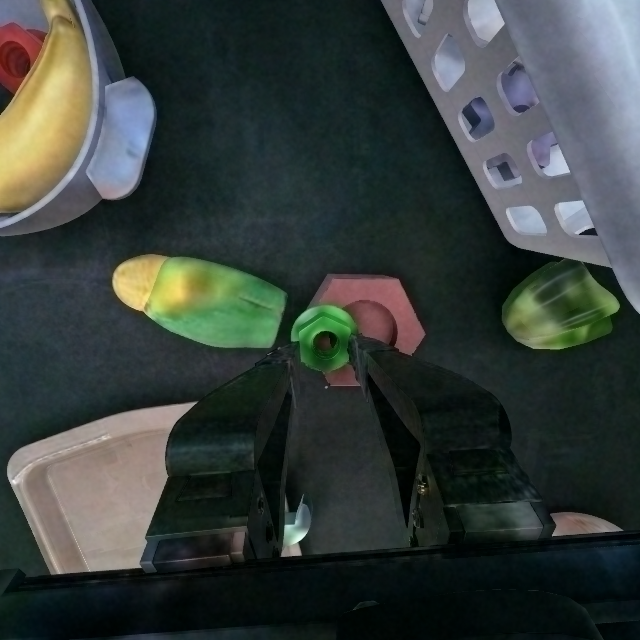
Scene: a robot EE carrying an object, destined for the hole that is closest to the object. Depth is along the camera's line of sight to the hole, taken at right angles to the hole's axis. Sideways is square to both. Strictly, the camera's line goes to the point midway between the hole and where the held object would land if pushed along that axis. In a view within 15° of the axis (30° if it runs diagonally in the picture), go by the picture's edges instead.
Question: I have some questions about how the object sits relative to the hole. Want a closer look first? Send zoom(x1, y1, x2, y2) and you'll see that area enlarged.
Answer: zoom(190, 250, 410, 470)
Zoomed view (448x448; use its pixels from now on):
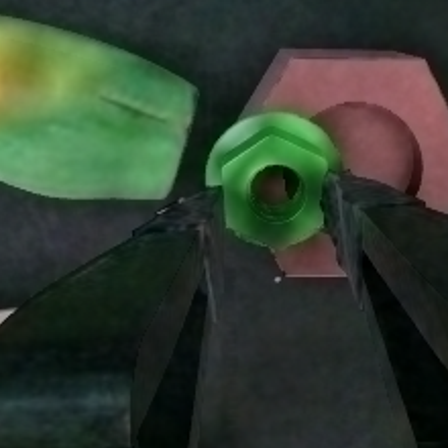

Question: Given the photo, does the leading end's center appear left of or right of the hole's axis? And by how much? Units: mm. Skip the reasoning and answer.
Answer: Left, 17.7 mm

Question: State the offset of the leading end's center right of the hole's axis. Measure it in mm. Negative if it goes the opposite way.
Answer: -17.7

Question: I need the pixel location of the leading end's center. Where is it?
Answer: (274, 179)

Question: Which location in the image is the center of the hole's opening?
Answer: (353, 171)

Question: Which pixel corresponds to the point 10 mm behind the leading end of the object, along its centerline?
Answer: (275, 189)

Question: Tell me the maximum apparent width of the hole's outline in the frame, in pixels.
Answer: 141 px

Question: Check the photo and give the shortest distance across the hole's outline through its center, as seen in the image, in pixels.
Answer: 133 px

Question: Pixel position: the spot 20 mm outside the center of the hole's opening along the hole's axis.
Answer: (372, 194)

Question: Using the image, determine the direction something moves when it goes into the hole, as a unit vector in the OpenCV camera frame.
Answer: [-0.06, -0.20, 0.98]

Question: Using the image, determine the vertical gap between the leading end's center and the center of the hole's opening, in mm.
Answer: 1.1 mm

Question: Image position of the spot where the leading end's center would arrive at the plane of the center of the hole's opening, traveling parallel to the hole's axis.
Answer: (274, 178)

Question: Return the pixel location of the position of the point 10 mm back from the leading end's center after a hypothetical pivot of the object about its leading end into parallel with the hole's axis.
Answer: (278, 191)
